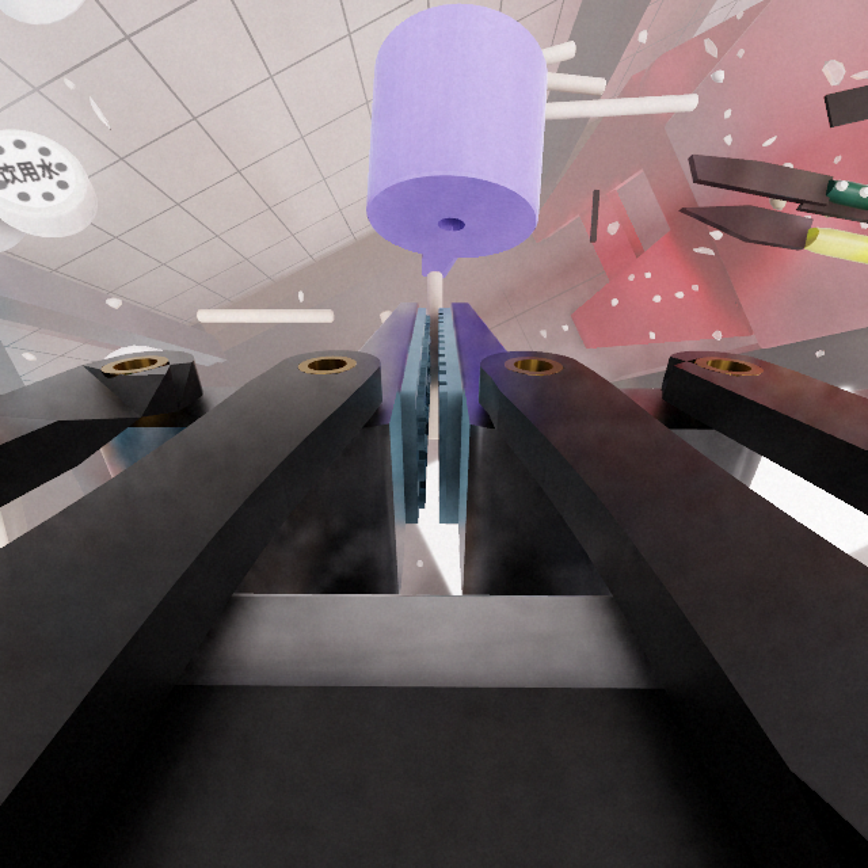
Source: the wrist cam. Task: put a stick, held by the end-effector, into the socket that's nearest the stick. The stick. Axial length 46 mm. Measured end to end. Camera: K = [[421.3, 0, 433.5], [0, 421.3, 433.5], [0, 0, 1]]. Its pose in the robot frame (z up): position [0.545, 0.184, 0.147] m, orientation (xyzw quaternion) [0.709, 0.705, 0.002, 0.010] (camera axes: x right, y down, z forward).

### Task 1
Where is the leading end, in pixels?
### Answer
(435, 273)

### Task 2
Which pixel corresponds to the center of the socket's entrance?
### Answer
(451, 224)

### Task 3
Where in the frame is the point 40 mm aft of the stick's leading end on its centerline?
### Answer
(434, 417)

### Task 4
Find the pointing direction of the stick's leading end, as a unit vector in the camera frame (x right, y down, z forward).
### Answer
[0.00, -1.00, 0.01]

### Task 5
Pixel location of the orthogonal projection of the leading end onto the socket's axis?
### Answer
(449, 259)

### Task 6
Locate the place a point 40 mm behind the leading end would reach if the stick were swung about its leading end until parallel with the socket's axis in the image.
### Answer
(426, 417)

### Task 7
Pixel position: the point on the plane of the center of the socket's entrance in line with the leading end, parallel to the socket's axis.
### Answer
(436, 241)

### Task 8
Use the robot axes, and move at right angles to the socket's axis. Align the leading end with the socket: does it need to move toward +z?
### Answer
Yes

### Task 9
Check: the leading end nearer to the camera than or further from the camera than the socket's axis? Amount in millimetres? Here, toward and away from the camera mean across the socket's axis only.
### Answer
Further, 10 mm

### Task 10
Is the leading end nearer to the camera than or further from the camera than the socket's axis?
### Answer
Further

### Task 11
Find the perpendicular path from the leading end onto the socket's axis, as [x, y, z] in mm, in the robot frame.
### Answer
[0.2, 3.7, 10.3]

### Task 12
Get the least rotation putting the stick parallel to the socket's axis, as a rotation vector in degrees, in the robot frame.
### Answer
[0, 2, -3]

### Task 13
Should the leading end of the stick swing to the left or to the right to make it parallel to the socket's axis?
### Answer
Right

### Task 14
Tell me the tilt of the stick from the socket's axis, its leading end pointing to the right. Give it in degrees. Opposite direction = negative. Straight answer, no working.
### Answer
-3

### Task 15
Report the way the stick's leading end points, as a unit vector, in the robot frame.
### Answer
[-1.00, 0.01, -0.03]
